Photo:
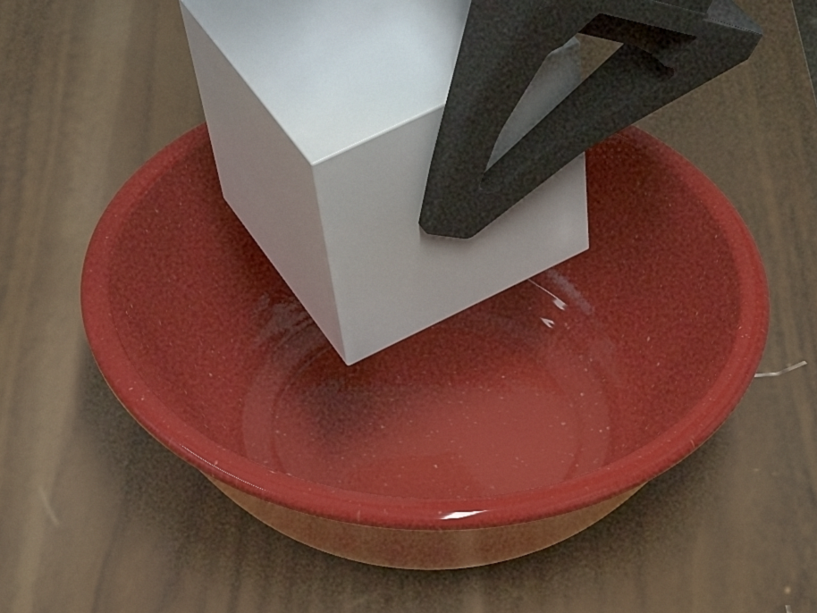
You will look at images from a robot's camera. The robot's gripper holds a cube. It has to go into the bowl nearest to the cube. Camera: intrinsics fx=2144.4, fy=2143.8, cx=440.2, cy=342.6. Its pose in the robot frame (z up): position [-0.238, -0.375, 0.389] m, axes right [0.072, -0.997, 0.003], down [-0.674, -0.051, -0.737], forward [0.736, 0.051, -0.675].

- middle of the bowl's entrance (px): [426, 271]
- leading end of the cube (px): [402, 223]
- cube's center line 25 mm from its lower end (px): [392, 149]
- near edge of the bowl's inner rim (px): [429, 502]
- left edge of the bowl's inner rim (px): [110, 273]
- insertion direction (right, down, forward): [0.00, 0.74, 0.68]
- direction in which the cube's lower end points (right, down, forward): [0.08, 0.65, 0.76]
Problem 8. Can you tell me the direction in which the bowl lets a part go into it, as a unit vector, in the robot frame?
[0.00, 0.00, -1.00]
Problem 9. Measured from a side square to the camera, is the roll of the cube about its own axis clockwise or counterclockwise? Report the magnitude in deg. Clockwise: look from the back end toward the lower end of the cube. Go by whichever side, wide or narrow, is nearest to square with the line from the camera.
24 deg counterclockwise
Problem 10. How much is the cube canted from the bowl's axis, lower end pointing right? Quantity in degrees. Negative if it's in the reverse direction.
5
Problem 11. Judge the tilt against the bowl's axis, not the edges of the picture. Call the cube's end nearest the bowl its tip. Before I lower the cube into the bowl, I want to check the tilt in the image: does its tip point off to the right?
Yes
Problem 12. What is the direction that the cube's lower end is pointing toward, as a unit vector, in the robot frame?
[0.13, -0.08, -0.99]
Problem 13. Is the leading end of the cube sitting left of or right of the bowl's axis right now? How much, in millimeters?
5.7 mm left
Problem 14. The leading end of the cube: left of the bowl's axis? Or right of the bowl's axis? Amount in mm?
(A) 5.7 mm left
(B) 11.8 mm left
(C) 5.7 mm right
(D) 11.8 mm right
A
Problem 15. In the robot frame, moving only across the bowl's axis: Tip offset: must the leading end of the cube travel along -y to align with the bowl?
yes
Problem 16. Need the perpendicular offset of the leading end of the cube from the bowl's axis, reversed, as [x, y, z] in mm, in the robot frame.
[-9.4, -6.6, 0.0]
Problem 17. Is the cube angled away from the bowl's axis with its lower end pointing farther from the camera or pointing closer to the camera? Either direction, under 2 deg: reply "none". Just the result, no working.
farther
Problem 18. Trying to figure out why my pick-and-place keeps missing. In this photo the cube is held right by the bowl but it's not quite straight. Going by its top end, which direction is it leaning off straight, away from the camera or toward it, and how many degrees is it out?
Toward the camera, 7°
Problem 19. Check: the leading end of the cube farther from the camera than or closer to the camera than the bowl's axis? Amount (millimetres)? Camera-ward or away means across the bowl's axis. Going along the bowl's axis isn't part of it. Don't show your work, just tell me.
10.0 mm farther
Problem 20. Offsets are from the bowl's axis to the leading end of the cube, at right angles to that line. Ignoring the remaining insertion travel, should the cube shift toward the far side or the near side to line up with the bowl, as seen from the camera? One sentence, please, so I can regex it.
It should shift toward the near side.
